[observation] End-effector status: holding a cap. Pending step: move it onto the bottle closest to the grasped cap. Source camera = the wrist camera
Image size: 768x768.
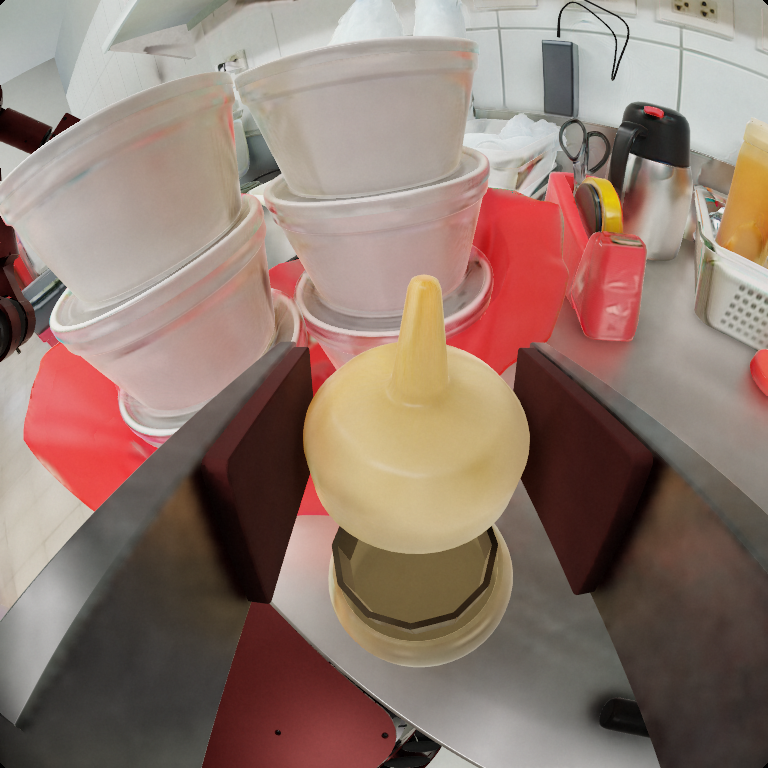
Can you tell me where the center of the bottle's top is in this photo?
[413, 546]
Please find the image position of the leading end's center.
[414, 460]
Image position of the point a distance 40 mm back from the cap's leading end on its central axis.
[424, 285]
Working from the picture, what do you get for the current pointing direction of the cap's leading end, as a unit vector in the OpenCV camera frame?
[0.02, 0.73, 0.68]
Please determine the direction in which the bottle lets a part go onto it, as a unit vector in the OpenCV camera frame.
[0.14, 0.67, 0.73]
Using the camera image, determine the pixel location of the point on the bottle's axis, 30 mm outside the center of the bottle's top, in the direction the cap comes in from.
[398, 486]
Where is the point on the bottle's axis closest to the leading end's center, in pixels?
[408, 527]
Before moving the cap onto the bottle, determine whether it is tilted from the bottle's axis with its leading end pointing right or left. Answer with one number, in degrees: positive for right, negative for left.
-7
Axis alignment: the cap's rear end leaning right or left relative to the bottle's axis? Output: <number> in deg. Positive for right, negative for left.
7
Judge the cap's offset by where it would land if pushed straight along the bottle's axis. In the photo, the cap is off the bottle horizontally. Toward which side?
The right side
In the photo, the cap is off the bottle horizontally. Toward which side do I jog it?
The left side
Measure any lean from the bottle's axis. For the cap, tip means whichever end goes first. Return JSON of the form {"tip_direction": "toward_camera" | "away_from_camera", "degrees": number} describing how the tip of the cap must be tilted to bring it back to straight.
{"tip_direction": "away_from_camera", "degrees": 3}
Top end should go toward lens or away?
toward
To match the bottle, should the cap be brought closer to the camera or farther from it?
Closer
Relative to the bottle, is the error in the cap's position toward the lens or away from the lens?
Away from the lens
